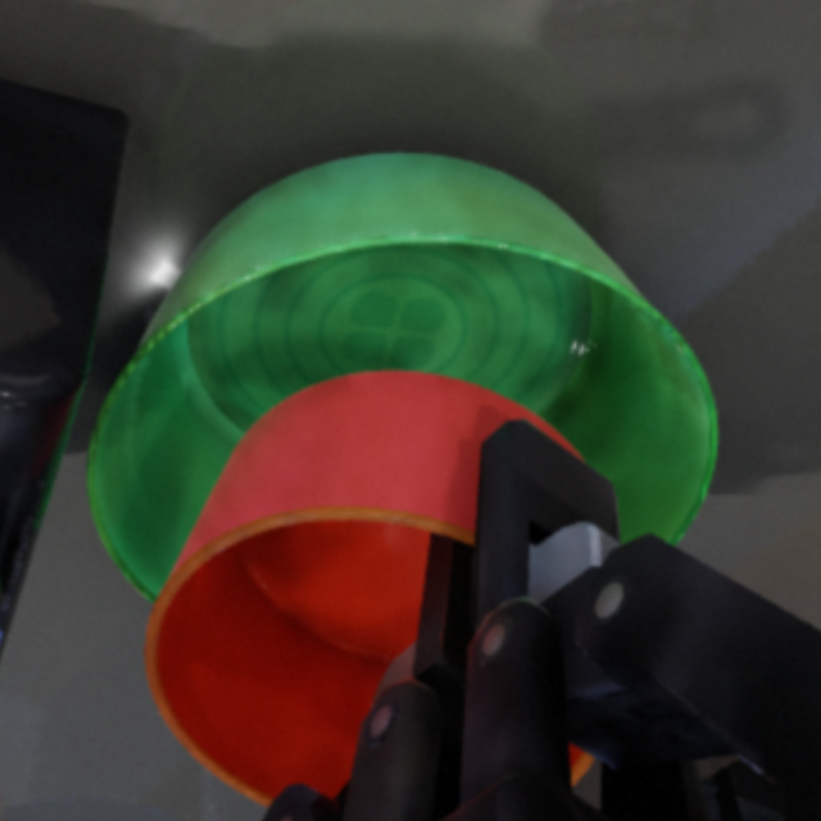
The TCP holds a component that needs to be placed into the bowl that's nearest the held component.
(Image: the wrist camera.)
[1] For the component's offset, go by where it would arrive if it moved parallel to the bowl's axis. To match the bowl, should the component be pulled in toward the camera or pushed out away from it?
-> Pushed out
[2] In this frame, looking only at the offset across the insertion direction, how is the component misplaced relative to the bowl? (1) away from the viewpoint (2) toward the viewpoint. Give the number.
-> 2
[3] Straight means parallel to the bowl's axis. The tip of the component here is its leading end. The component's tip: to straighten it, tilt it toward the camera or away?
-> Toward, by 7.4°.
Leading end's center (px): (422, 519)
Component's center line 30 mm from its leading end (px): (392, 656)
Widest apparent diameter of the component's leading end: 375 px
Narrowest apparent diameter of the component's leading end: 276 px
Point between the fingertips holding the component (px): (526, 483)
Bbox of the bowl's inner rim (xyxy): [97, 244, 709, 666]
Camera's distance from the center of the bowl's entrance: 21.9 cm
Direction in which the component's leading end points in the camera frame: [0.14, -0.48, 0.86]
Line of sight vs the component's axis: 45.1°
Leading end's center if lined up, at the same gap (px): (417, 536)
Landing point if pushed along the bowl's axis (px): (416, 470)
